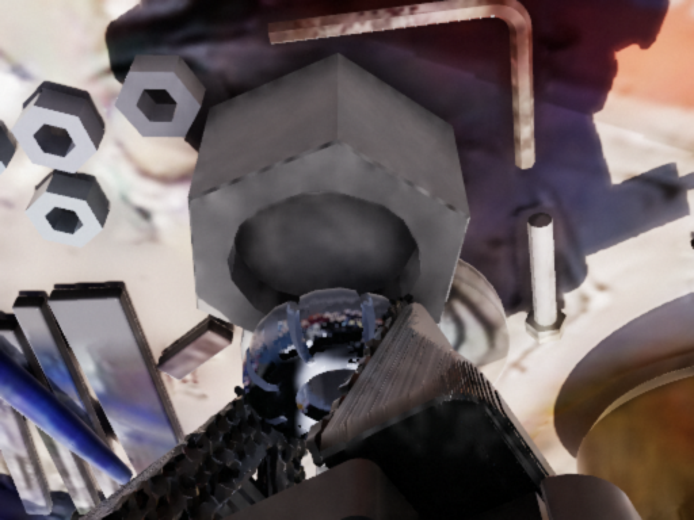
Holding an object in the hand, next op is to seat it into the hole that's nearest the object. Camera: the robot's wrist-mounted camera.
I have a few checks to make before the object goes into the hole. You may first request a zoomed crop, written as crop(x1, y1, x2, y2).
crop(140, 40, 480, 380)
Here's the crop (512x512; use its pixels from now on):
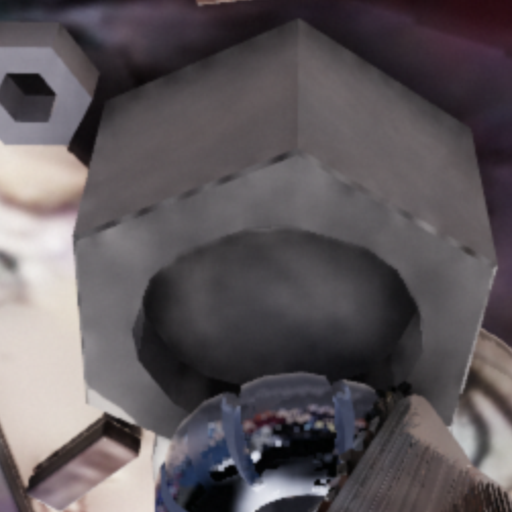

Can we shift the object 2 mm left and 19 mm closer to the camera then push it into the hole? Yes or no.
No. Swing the object's rear end 6° left and 3° farther from the camera, pivoting on its leading end. Then make that move, and guide it straight in.
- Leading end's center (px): [289, 455]
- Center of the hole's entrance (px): [279, 341]
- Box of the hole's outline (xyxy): [131, 226, 424, 436]
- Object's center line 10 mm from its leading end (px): [296, 506]
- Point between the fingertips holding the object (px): [314, 485]
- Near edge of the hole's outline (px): [280, 226]
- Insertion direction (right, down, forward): [0.00, -0.69, 0.72]
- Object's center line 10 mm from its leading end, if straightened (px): [289, 509]
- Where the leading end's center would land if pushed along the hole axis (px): [290, 429]
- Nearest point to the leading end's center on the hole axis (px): [278, 367]
